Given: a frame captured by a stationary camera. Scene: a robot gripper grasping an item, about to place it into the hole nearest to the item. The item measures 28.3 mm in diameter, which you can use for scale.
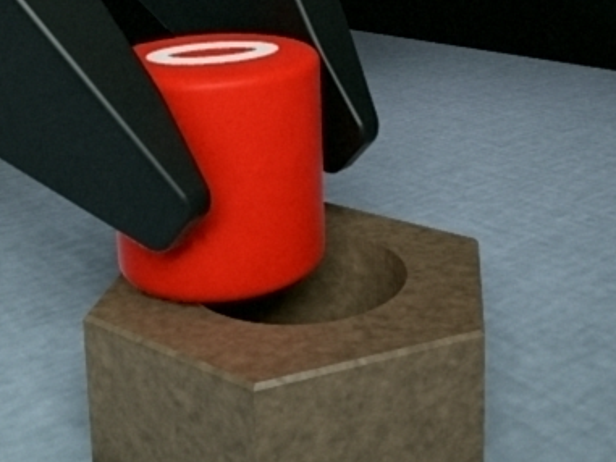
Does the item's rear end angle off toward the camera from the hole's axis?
yes

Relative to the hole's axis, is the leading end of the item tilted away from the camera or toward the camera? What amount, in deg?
away, 2°

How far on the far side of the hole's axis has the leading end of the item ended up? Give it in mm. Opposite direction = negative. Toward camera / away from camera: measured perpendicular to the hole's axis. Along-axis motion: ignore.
+5

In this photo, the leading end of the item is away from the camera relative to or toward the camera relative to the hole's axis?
away

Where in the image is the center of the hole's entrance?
[297, 272]

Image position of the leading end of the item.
[223, 257]

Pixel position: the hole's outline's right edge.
[405, 266]

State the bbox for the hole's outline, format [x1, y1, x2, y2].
[187, 231, 406, 324]

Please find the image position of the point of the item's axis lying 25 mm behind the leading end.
[214, 83]

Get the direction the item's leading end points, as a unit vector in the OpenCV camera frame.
[0.02, 0.98, 0.20]

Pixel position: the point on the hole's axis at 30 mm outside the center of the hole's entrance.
[292, 56]

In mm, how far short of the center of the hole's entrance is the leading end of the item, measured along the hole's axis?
1 mm

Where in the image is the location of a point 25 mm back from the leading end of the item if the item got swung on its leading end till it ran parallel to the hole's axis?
[216, 82]

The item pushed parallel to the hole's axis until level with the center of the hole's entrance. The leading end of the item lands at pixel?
[224, 263]
